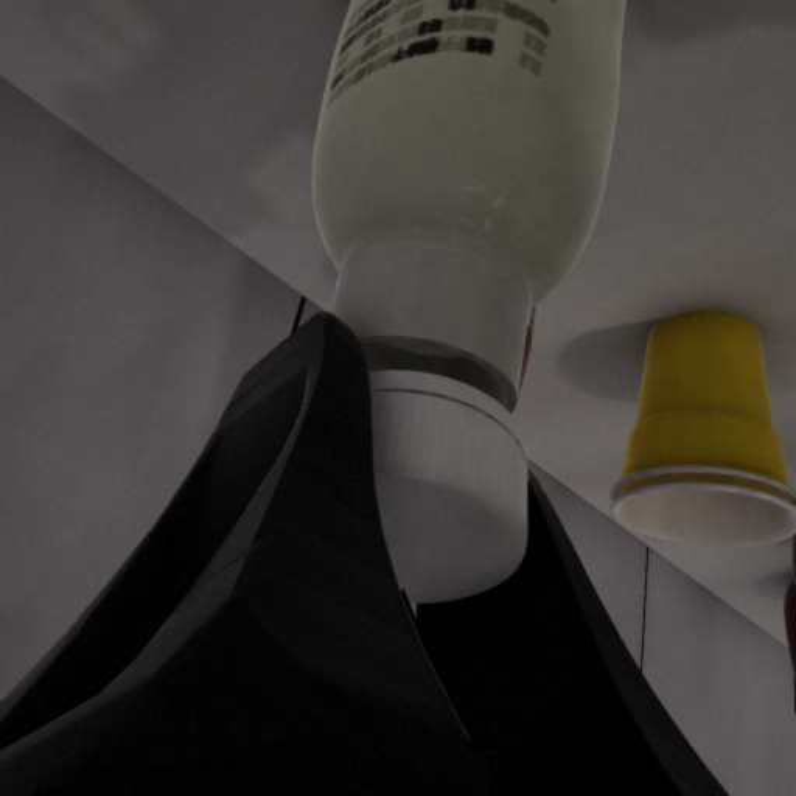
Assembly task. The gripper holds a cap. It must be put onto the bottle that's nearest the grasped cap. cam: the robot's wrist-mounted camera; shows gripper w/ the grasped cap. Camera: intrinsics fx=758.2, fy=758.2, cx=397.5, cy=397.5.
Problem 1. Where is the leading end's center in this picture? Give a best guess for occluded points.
(405, 452)
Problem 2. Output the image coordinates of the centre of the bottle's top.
(416, 388)
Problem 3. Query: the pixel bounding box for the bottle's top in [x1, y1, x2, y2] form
[317, 334, 517, 431]
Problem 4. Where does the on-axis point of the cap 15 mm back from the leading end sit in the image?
(397, 532)
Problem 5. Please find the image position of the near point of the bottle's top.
(425, 338)
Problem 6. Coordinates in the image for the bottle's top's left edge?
(316, 369)
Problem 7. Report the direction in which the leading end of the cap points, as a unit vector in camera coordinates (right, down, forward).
[0.08, -0.75, 0.66]
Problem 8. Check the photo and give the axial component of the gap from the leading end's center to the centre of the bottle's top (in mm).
11 mm
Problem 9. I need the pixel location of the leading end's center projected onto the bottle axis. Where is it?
(404, 447)
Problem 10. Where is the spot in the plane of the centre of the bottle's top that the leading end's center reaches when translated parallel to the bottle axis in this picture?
(416, 395)
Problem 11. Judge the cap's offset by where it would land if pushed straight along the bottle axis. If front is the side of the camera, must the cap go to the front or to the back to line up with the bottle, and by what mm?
To the front, 2 mm.
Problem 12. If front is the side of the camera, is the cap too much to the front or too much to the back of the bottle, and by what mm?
Too much to the back, 2 mm.
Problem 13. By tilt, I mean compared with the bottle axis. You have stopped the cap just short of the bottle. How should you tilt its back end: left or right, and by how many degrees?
Left, 4°
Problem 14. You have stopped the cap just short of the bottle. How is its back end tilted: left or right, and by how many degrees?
Right, 4°
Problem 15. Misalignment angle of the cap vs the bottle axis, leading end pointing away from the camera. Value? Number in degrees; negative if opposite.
16
